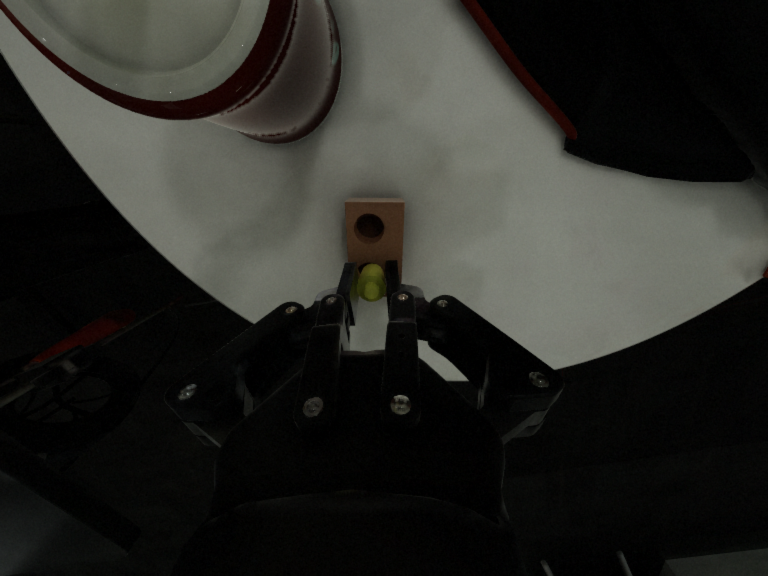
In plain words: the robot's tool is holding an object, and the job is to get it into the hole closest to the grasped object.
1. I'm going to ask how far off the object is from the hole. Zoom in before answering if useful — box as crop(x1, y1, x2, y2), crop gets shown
crop(310, 220, 410, 320)
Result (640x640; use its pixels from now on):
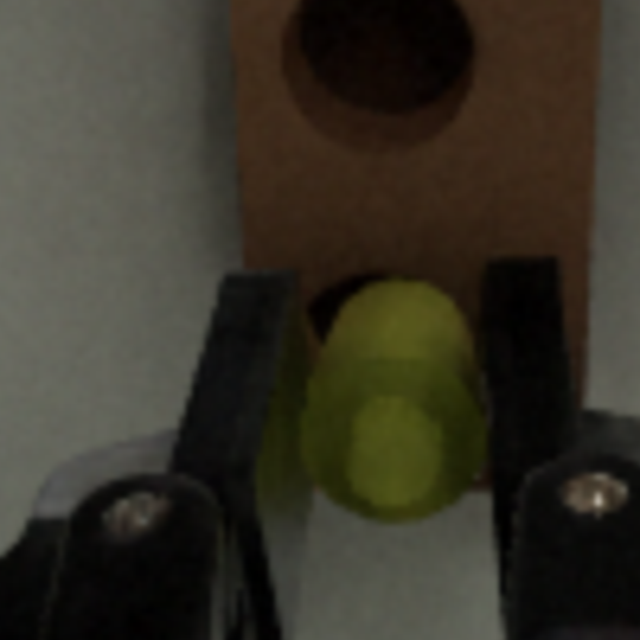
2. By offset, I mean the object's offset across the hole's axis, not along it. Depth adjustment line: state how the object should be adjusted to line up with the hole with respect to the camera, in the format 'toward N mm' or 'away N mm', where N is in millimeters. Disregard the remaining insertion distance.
away 2.9 mm
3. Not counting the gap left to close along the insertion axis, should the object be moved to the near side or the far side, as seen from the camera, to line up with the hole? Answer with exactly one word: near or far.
far
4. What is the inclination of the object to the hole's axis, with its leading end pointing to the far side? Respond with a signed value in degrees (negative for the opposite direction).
-1
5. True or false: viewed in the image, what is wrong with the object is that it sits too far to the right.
True
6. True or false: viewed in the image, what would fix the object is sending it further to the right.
False
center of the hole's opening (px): [383, 357]
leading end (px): [401, 344]
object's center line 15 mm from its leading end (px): [396, 402]
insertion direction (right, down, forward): [0.00, -0.43, 0.90]
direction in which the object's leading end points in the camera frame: [-0.01, -0.44, 0.90]
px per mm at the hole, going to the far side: 8.3
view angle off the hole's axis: 23°
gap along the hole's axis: 2.5 mm
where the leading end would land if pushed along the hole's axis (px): [402, 336]
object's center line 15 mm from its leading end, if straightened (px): [395, 400]
